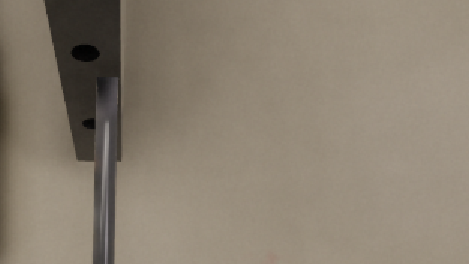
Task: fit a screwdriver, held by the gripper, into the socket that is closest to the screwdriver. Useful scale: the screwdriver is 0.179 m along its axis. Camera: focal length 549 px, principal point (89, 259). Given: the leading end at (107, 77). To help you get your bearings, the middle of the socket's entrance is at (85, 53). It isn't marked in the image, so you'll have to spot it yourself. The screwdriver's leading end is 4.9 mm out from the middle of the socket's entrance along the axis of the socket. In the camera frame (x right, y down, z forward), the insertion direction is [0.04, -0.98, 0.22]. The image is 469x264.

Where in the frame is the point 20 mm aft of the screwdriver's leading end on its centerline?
(105, 161)

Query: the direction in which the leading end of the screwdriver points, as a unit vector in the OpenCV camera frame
[0.02, -0.99, 0.10]

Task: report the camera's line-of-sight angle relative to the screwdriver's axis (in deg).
66

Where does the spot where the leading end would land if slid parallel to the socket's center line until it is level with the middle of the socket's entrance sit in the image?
(107, 58)

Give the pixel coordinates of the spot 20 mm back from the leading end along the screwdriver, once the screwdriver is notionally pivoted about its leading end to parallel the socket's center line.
(104, 158)

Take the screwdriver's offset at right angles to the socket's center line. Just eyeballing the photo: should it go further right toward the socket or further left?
It should go further left.

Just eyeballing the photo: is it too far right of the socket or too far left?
It's too far right.

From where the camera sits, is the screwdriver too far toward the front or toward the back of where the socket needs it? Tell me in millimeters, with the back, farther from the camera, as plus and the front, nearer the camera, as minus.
+1.8 mm

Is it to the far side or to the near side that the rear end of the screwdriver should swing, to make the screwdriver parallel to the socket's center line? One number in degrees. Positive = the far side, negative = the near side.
-7

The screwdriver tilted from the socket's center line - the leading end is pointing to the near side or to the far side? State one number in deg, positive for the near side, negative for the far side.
7

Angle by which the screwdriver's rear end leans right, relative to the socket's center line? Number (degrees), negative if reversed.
1
